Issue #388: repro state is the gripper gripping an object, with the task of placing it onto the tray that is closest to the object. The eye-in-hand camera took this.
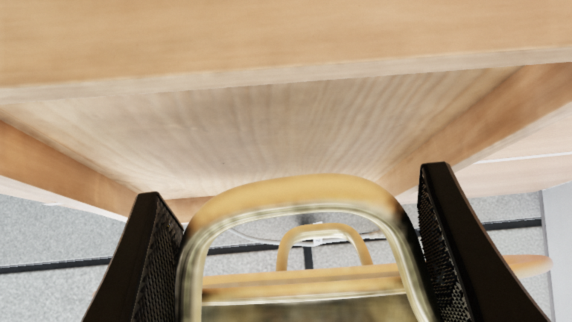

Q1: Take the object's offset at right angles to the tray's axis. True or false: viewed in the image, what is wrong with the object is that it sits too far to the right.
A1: True

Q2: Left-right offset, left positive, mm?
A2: -18 mm

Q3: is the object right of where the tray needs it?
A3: yes
